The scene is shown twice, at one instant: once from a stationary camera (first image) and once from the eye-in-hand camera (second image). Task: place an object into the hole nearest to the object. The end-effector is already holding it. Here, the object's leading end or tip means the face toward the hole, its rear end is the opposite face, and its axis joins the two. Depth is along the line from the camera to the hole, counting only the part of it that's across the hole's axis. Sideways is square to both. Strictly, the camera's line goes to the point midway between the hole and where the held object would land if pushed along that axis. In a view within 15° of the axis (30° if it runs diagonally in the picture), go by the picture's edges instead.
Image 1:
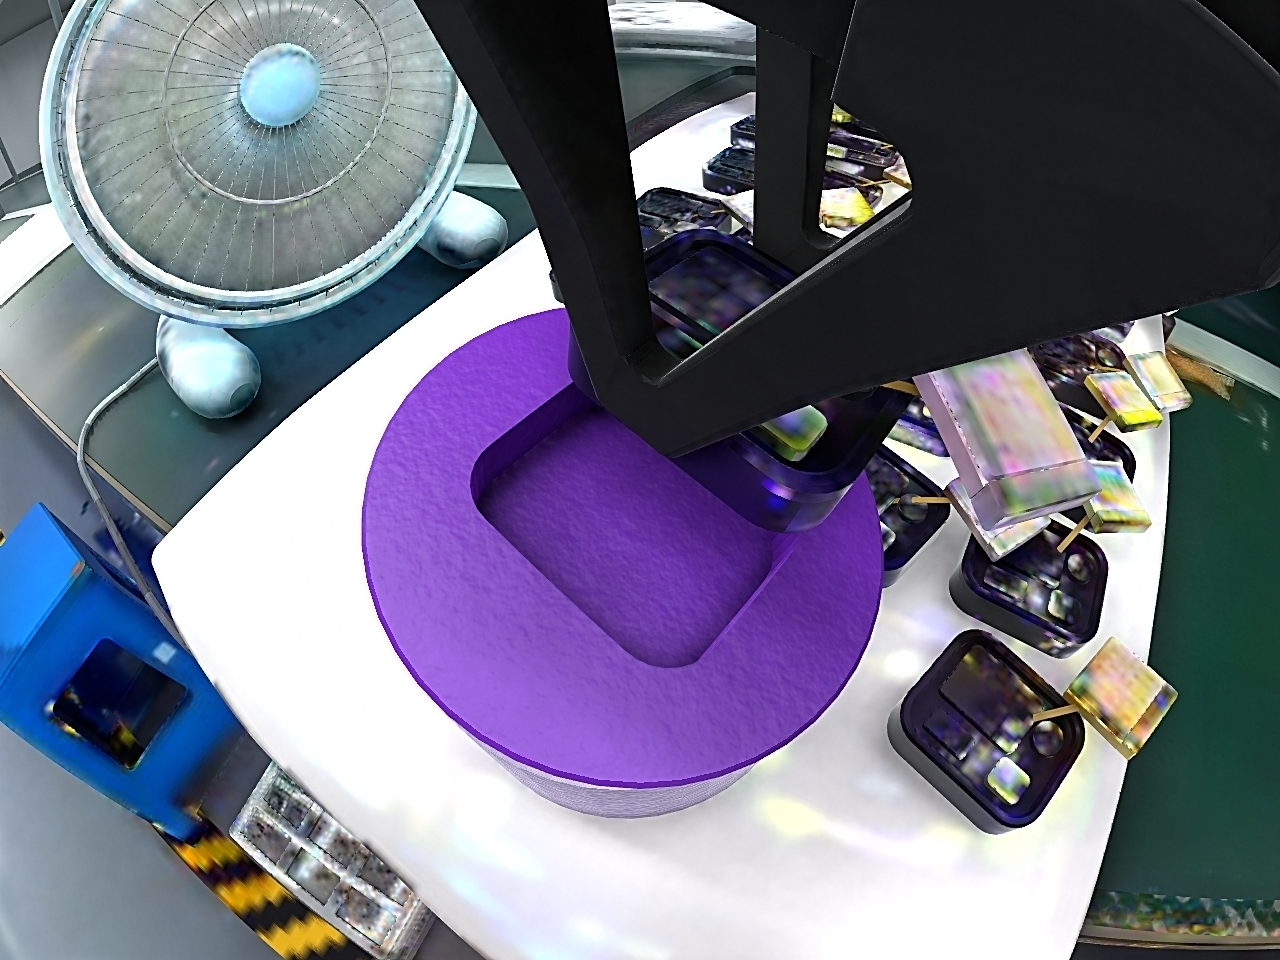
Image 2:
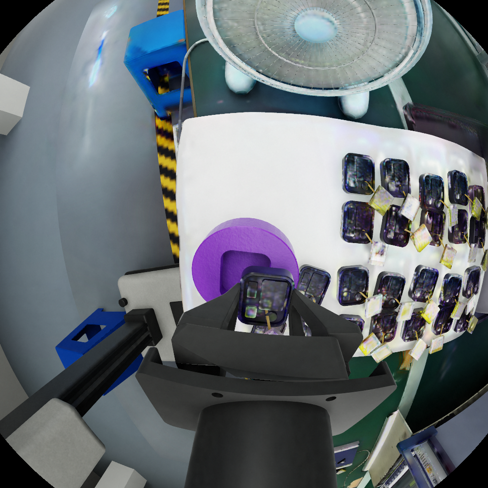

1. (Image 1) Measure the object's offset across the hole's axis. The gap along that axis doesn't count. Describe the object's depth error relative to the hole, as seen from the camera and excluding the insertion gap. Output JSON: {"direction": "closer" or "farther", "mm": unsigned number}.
{"direction": "farther", "mm": 17.1}
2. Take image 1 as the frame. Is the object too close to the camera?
No.
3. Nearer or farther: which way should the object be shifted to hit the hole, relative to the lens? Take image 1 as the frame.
Nearer
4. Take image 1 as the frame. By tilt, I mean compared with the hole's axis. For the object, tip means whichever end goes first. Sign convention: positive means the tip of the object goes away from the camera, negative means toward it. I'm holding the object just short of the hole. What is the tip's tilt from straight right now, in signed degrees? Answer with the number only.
-1.8
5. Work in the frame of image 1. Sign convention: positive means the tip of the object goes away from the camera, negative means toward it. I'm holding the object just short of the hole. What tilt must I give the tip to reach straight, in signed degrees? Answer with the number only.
1.8
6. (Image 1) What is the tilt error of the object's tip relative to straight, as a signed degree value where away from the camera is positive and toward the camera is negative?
-1.8°
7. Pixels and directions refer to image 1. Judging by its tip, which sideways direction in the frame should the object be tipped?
Left
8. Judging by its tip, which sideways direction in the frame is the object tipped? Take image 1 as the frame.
Right
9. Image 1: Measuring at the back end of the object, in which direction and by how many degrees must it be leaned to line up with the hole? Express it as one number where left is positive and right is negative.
-3.2°
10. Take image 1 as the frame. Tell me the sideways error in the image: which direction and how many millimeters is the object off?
Right, 6.9 mm
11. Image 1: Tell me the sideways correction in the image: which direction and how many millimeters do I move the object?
Left, 6.9 mm
